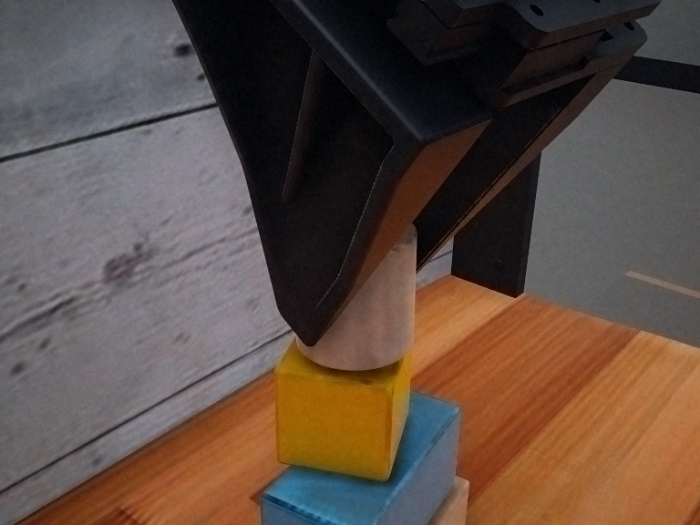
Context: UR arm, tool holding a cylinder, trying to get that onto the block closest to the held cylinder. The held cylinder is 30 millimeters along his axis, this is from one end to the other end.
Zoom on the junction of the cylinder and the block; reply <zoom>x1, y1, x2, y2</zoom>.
<zoom>180, 220, 480, 520</zoom>
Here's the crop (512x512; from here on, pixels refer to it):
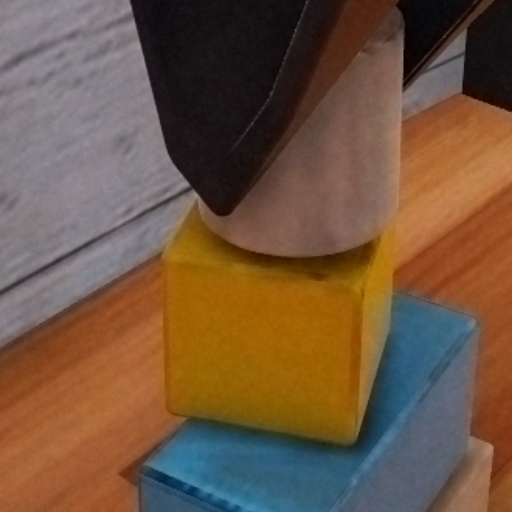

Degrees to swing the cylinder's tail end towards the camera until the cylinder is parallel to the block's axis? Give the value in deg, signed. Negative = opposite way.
2

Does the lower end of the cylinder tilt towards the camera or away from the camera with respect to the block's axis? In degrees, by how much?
2° towards

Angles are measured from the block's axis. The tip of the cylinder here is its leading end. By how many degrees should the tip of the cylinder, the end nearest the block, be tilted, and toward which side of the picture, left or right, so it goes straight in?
2° to the left

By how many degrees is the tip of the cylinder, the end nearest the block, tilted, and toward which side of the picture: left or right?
2° to the right

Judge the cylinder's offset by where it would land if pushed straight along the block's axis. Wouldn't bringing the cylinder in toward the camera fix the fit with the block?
No

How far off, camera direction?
1.3 mm too close to the camera.
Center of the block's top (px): (284, 213)
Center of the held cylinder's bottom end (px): (298, 206)
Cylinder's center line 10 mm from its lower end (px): (297, 145)
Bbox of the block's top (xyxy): [158, 152, 399, 285]
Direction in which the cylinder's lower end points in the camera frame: [0.01, 0.91, 0.42]
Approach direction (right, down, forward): [-0.02, 0.90, 0.44]
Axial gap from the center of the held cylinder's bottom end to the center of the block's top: 2.1 mm
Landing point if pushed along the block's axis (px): (298, 218)
